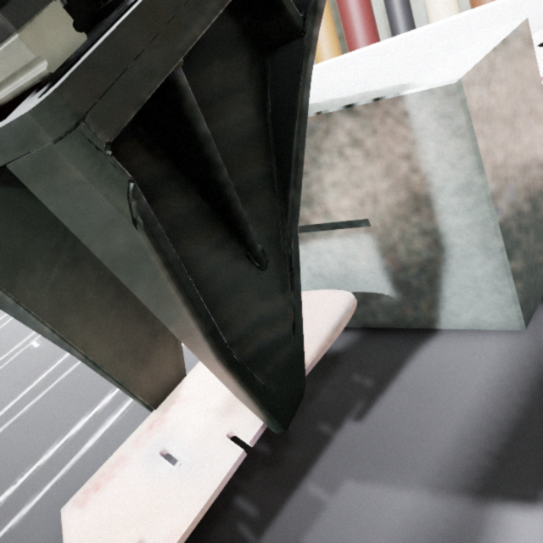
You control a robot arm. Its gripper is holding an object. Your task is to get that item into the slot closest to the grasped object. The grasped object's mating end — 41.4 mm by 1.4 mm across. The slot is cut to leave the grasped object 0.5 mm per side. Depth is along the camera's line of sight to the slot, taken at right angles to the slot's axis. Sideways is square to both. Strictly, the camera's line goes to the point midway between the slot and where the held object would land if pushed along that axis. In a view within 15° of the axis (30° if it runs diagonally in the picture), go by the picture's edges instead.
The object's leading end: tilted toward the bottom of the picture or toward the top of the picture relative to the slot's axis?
up

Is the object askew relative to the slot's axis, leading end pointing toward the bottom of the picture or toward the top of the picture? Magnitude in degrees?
4° up

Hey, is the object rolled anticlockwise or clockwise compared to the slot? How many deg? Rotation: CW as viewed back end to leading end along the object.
4° anticlockwise

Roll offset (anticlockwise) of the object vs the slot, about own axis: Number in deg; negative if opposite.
4

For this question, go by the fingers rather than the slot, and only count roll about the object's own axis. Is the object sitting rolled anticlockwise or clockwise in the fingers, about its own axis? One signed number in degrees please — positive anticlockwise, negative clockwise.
-2

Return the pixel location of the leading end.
[309, 292]

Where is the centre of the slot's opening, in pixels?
[307, 228]

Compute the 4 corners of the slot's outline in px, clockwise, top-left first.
[252, 230], [368, 218], [371, 226], [255, 237]

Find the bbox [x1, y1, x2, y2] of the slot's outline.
[252, 218, 371, 237]

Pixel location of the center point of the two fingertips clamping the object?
[240, 378]

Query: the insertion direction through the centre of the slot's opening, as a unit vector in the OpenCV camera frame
[0.54, -0.51, 0.67]

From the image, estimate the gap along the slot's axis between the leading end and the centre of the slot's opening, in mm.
13

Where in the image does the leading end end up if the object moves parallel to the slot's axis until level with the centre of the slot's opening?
[331, 269]
